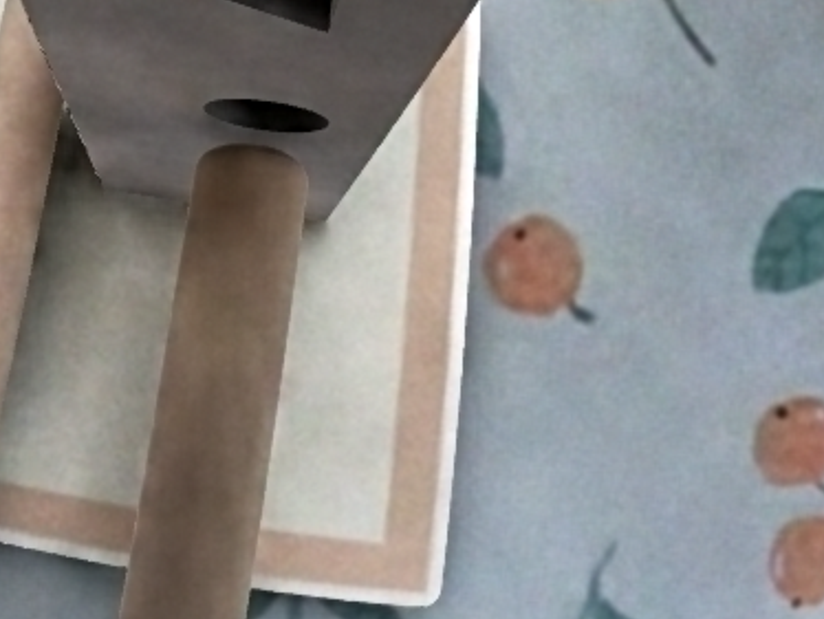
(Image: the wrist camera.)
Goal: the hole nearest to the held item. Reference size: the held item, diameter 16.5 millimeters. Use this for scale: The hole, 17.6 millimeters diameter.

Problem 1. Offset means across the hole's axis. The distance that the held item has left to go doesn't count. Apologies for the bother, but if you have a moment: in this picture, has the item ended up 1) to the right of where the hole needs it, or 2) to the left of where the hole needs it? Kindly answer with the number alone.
2

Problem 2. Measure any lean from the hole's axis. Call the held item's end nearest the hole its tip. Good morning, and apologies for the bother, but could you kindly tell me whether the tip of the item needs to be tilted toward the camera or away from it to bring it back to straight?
Toward

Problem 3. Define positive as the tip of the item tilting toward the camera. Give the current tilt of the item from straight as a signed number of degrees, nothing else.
-5

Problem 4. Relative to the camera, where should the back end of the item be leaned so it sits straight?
Away from the camera

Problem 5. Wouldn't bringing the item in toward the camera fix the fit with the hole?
Yes

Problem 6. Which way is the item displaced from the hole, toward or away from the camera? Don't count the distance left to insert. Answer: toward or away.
away

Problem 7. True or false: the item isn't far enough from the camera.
False
